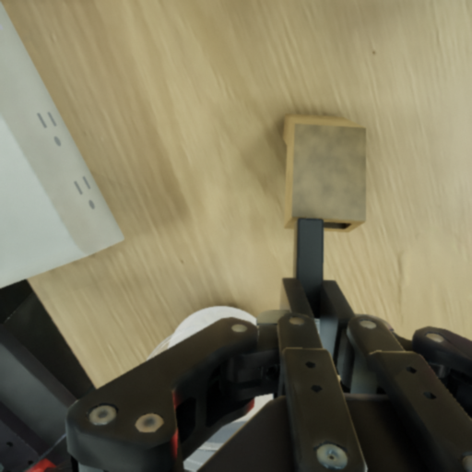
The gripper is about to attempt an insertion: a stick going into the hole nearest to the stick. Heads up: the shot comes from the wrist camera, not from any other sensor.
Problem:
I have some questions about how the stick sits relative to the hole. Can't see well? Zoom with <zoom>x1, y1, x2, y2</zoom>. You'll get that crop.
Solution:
<zoom>210, 160, 380, 330</zoom>
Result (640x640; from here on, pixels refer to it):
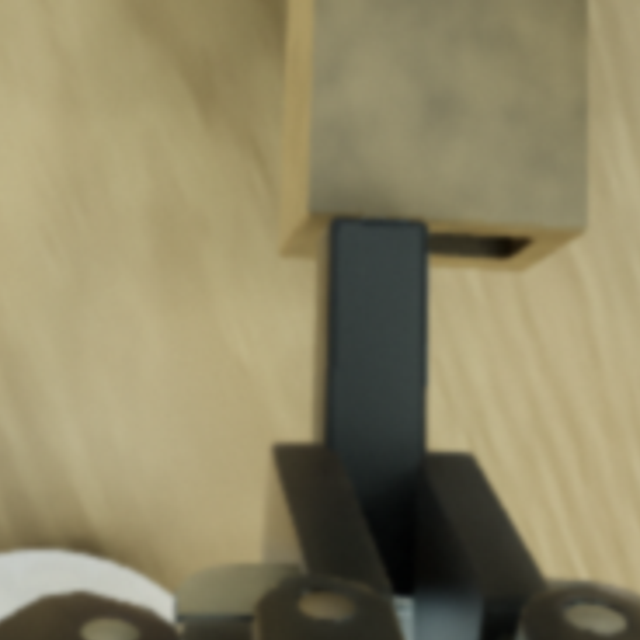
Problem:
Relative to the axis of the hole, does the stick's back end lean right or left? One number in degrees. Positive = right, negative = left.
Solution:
0
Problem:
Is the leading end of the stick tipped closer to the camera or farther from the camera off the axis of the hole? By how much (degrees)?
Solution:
0 degrees
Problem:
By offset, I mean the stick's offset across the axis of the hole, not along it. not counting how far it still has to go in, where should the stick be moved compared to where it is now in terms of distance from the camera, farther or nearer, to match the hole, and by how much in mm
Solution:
farther, 15 mm
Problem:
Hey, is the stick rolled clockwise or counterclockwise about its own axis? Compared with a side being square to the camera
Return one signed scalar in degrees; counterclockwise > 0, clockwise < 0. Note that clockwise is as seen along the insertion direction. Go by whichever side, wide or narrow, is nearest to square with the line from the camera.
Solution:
-10
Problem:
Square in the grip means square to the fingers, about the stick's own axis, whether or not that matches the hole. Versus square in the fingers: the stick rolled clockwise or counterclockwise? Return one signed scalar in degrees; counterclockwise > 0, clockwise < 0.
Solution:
+1
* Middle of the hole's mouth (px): [467, 246]
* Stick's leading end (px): [372, 226]
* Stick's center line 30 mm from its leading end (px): [367, 488]
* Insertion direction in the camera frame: [0.06, -0.98, 0.18]
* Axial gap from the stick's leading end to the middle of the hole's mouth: 1 mm
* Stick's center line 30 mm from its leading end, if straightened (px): [365, 488]
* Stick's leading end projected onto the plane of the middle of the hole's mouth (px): [372, 217]
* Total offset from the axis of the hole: 19 mm
